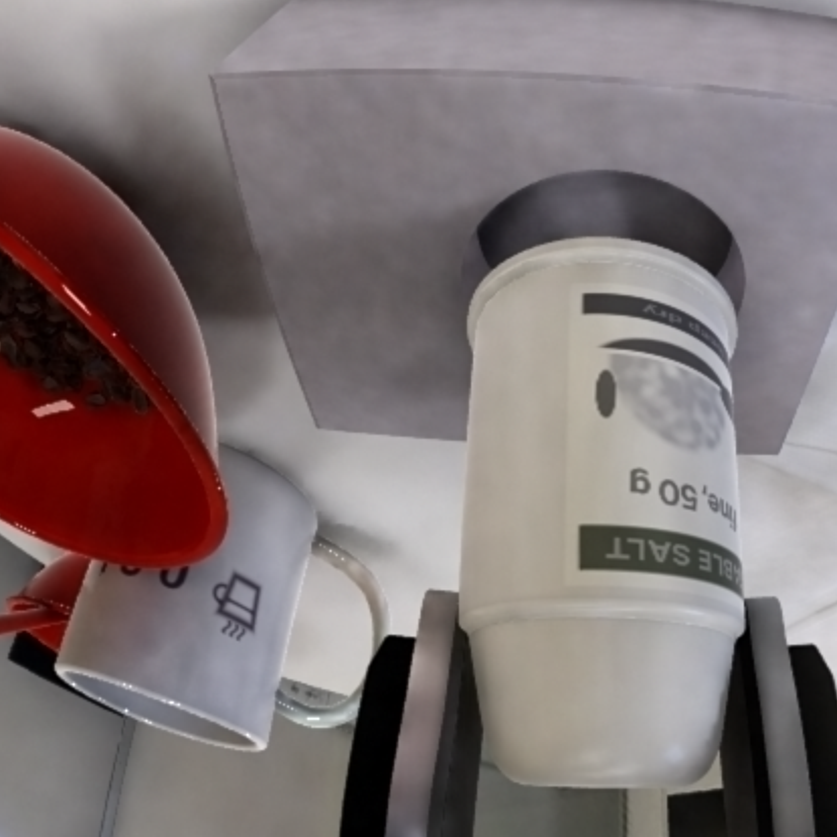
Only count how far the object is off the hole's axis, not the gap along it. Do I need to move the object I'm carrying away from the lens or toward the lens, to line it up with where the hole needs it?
I need to move it toward the lens.

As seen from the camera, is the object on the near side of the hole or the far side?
far

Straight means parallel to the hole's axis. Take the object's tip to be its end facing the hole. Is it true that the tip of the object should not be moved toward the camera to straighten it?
Yes

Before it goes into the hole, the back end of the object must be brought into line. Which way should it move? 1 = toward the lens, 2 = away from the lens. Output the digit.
1

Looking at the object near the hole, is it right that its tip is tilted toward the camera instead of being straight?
Yes
